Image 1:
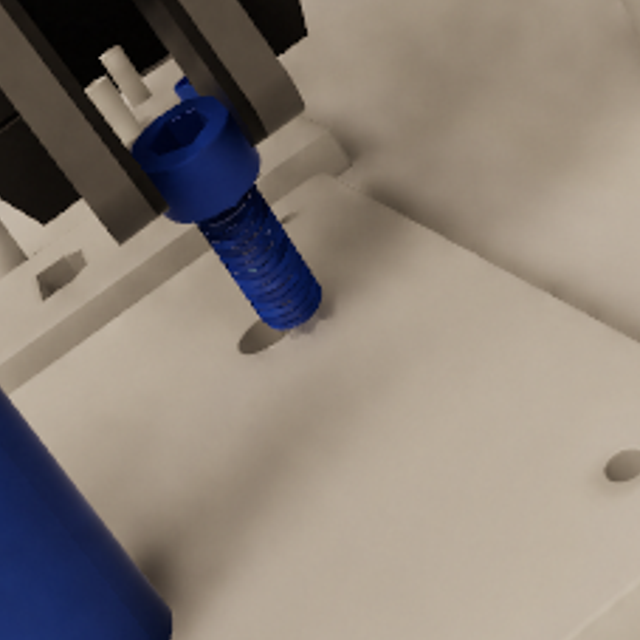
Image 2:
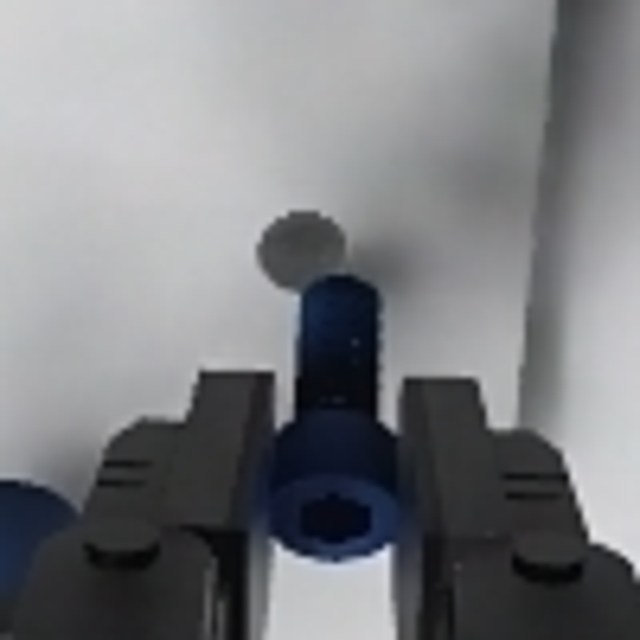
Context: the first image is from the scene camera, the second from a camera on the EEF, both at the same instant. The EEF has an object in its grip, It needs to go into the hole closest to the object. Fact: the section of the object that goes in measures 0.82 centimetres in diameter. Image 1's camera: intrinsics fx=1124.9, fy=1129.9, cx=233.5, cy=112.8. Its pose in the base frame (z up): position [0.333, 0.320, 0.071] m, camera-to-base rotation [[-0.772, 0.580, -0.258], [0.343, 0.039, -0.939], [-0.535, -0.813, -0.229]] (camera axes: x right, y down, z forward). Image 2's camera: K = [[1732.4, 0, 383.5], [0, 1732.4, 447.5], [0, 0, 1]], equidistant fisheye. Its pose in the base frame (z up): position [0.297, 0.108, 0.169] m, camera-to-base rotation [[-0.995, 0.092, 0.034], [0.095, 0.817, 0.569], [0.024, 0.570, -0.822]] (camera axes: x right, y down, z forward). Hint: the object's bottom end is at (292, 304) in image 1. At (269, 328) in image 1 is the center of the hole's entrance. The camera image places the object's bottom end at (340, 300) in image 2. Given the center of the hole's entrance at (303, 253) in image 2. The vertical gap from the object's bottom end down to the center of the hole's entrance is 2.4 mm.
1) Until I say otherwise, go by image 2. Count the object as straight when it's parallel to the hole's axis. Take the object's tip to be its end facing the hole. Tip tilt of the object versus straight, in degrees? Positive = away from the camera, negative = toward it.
-14.6°
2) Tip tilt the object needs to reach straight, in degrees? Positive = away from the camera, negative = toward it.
+14.6°
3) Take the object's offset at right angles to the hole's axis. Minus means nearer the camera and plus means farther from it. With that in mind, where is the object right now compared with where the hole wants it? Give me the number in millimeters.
+4.1 mm
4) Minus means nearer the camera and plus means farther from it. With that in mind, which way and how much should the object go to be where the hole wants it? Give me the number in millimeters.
-4.1 mm
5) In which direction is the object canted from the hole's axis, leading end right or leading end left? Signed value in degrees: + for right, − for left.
+1.1
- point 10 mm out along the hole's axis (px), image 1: (226, 265)
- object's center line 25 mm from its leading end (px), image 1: (191, 154)
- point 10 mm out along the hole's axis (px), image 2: (302, 302)
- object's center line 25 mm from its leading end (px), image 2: (334, 492)
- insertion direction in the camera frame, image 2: [-0.02, -0.57, 0.82]
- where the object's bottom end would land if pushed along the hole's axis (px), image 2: (340, 288)
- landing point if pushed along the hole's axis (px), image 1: (302, 320)
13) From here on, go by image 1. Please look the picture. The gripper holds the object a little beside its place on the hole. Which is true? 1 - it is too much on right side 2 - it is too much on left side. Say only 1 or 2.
1
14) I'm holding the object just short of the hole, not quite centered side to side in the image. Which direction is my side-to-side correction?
Leftward.
